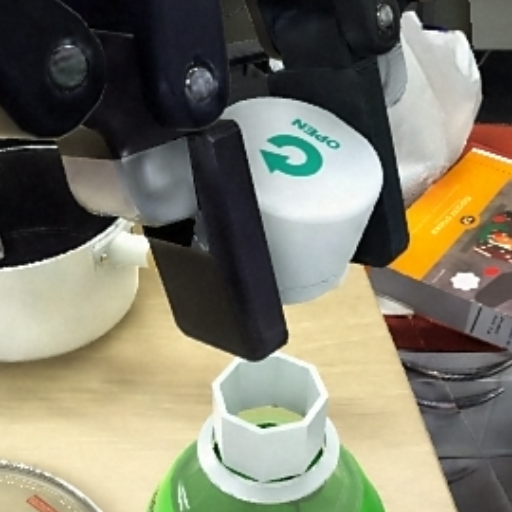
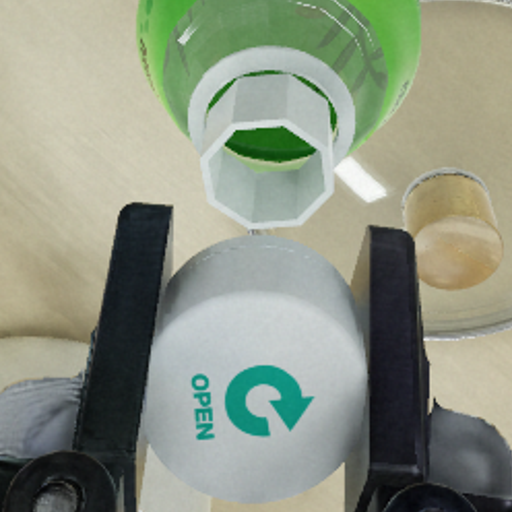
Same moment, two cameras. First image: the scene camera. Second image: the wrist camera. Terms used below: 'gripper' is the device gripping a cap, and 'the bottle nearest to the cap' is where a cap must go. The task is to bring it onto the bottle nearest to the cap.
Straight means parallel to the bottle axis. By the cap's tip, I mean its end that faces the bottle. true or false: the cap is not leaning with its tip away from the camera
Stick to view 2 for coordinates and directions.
false

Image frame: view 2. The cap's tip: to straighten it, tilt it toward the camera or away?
Toward, by 17°.

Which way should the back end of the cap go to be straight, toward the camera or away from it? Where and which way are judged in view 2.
Away from the camera, by 17°.

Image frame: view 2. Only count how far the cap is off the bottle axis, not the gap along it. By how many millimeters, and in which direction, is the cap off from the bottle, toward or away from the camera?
1 mm away from the camera

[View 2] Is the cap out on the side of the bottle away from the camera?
Yes

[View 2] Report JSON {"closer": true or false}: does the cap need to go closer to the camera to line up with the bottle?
{"closer": true}
